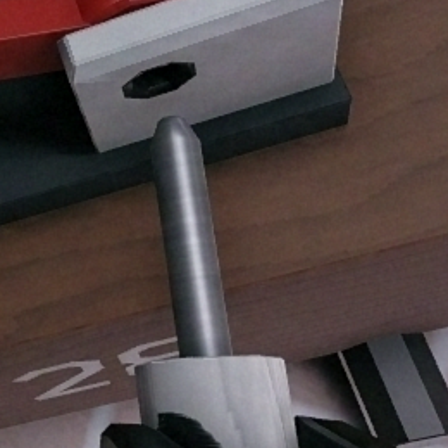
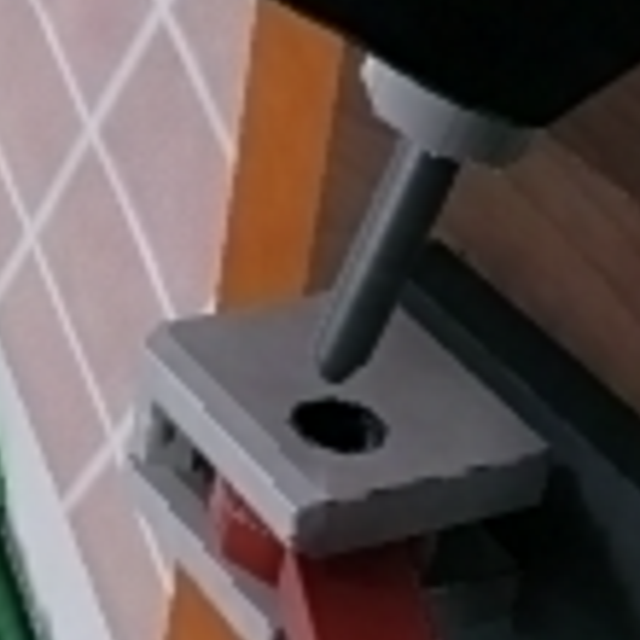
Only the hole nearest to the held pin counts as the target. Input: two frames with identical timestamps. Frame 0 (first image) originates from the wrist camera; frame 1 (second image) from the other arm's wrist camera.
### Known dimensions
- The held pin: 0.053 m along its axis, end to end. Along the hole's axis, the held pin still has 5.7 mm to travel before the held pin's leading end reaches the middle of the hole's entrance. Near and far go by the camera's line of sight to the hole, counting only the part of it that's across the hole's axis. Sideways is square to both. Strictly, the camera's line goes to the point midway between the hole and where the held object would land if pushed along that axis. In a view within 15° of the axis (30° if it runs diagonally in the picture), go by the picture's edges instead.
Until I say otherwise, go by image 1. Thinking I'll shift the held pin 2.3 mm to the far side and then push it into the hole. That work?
No. Tilt the held pin's back end 11 deg right and 6 deg to the near side, pivoting on its leading end. Then make that move, and guide it straight in.
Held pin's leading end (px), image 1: (171, 118)
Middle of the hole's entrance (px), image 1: (158, 80)
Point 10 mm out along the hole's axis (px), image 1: (189, 159)
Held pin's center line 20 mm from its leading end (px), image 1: (197, 301)
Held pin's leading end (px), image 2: (328, 374)
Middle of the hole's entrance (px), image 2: (338, 426)
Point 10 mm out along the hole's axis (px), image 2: (358, 322)
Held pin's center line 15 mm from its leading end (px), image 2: (395, 229)
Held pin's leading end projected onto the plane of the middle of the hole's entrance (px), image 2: (317, 433)
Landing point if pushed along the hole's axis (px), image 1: (153, 73)
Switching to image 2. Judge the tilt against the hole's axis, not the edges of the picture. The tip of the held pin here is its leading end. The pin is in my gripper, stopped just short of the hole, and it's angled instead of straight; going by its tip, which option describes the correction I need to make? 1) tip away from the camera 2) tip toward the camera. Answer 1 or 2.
2
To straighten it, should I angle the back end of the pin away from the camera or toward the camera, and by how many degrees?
Away from the camera, 5 degrees
